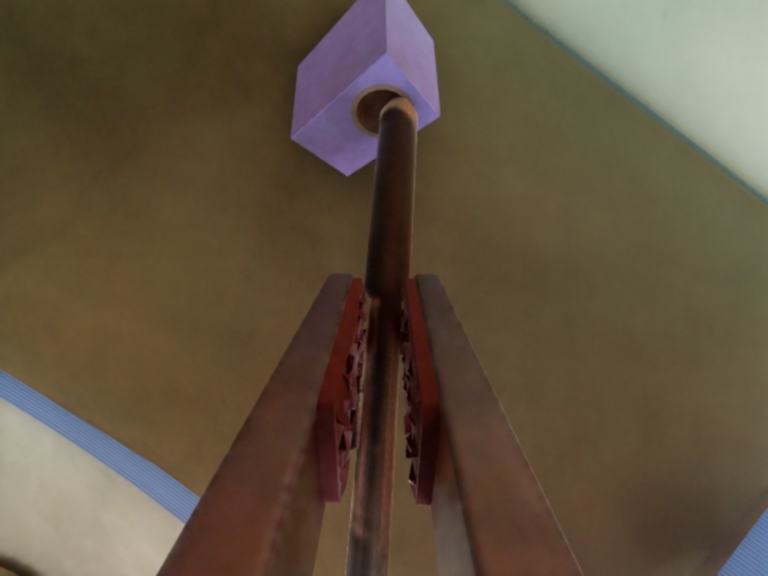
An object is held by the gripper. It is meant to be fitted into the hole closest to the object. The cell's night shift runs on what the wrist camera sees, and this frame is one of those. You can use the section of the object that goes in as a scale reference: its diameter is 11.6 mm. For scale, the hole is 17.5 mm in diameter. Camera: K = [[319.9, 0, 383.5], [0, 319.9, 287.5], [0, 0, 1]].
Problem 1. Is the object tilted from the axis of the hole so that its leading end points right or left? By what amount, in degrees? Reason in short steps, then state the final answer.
Leading end at (399, 108)
50 mm back along its center line: (389, 254)
If it were straight, that would be at (405, 253)
The difference has a component of 16.1 px left
At about 3.84 px/mm, that's 16.1 / 3.84 = 4.2 mm
Its rear end leans asin(4.2 / 50) = 5° that way, so its leading end points right
Answer: Right, 5 deg
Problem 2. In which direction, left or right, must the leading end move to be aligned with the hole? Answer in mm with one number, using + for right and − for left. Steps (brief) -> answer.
Leading end at (399, 108), hole at (382, 113)
Gap along the axis ≈ 3.3 mm
Pushed straight in, it lands at (399, 100)
Its miss has a component of 16.8 px right
Scale that way ≈ 3.1 px/mm
Offset = 16.8 / 3.1 = 5.4 mm
Answer: -5.4
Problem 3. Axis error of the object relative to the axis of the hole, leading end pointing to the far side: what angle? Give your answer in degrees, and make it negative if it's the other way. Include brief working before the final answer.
If it were straight, the object would be seen about 41° from end-on
It's seen about 42° from end-on
Its rear end leans 42 - 41 = 1° to the far side, so its leading end points to the near side
Answer: -1
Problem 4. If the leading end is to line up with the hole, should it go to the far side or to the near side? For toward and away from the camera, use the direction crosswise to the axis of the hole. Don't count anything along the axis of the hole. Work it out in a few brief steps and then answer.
Leading end at (399, 108), hole at (382, 113)
Gap along the axis ≈ 3.3 mm
Pushed straight in, it lands at (399, 100)
Its miss has a component of 12.5 px to the near side
Scale that way ≈ 2.69 px/mm
Offset = 12.5 / 2.69 = 4.6 mm
Answer: Far side
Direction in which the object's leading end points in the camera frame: [0.07, -0.94, 0.32]
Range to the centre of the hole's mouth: 12.0 cm
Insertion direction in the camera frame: [-0.01, -0.94, 0.33]
